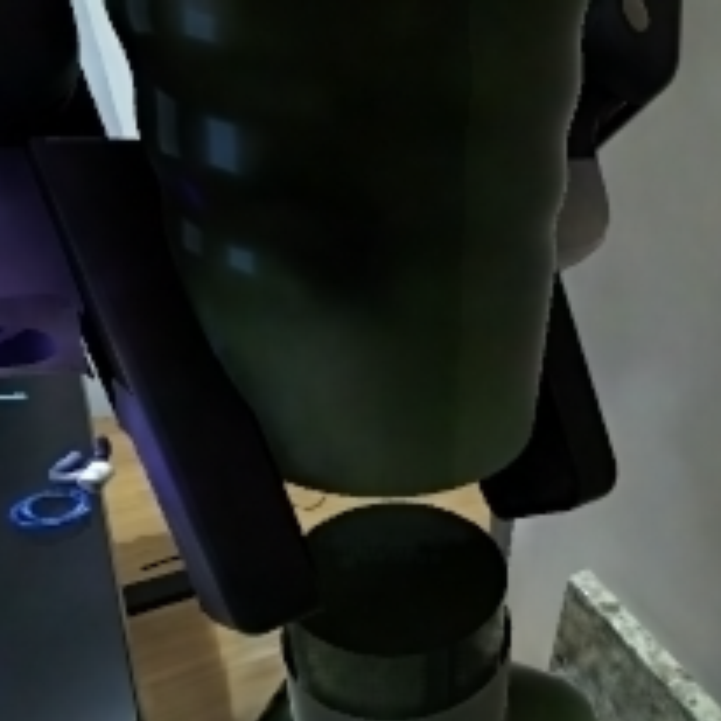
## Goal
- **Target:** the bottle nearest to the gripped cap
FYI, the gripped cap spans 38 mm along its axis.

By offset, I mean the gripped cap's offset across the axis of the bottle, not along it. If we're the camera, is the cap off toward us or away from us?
away from us
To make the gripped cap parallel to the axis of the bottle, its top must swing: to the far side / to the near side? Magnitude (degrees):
1 degree to the far side
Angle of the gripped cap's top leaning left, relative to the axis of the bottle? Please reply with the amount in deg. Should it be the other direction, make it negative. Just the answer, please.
0
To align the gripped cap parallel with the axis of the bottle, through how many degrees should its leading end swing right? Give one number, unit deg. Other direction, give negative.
0
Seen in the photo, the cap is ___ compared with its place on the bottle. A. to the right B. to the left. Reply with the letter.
B
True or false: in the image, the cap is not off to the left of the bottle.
False
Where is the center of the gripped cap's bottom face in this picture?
(384, 404)
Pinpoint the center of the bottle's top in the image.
(399, 569)
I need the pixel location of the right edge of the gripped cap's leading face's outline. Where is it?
(530, 407)
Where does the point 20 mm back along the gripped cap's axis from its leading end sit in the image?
(373, 180)
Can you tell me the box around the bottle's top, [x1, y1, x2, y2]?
[280, 501, 508, 656]
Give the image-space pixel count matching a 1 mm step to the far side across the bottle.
5.6
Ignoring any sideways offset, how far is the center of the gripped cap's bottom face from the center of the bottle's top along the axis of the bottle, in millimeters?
22.2 mm
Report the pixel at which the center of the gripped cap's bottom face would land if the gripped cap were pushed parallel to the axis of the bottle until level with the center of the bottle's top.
(391, 561)
